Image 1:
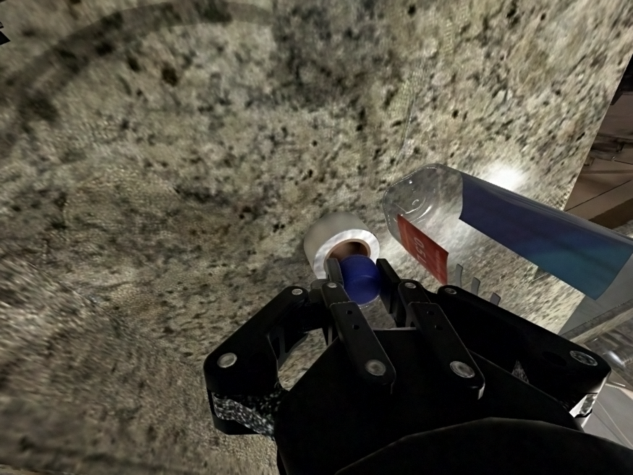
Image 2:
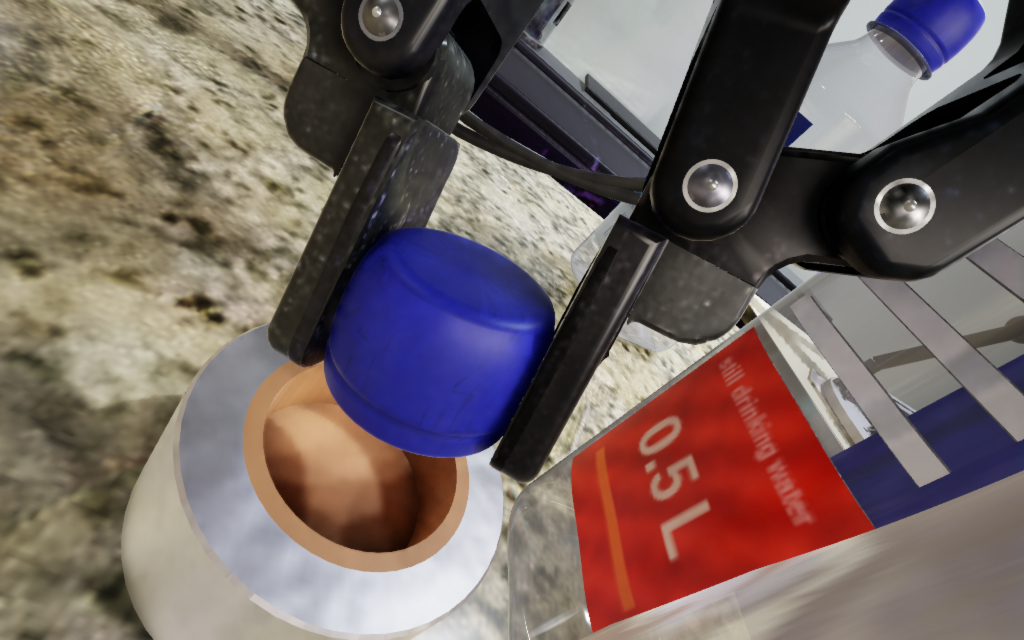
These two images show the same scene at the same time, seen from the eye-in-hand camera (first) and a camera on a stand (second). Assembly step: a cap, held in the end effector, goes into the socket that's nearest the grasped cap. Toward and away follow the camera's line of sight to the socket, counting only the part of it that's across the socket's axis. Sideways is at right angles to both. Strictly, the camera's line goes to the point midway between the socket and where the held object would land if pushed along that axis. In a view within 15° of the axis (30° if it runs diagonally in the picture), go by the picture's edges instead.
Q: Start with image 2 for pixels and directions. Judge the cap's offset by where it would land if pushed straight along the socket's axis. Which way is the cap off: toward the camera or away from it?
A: Away from the camera, 2 mm.

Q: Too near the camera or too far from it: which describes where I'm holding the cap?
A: Too far from it.

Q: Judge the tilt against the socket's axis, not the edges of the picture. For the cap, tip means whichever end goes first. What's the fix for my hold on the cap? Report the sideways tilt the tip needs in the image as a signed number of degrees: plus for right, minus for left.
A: -15°

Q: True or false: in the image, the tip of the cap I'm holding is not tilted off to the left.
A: True

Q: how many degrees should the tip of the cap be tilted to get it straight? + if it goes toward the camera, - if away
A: -4°

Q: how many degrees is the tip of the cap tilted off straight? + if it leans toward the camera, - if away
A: +4°
